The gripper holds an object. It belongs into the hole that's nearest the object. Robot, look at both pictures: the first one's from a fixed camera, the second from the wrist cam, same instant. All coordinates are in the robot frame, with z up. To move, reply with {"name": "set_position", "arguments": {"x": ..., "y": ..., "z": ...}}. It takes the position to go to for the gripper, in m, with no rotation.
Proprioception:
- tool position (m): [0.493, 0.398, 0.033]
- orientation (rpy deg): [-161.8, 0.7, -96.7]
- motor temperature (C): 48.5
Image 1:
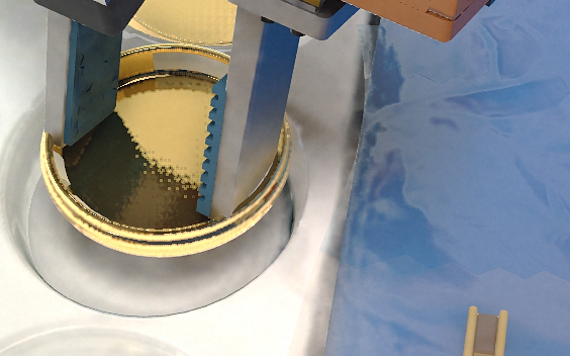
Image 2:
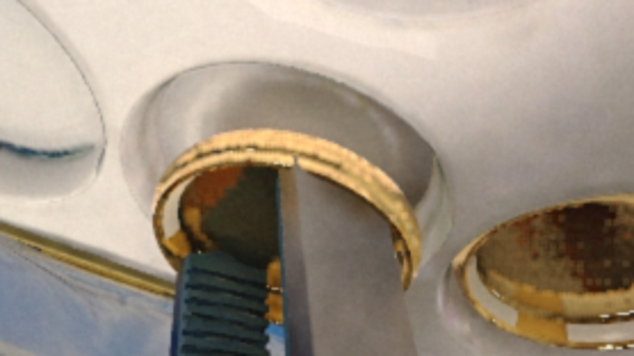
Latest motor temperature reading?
48.5 C
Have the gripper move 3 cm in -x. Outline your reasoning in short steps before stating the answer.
Now at [0.493, 0.398, 0.033]
Move by [-0.030, 0.000, 0.000]
x: 0.493 - 0.030 = 0.463
y: 0.398 + 0.000 = 0.398
z: 0.033 + 0.000 = 0.033
Answer: {"name": "set_position", "arguments": {"x": 0.463, "y": 0.398, "z": 0.033}}
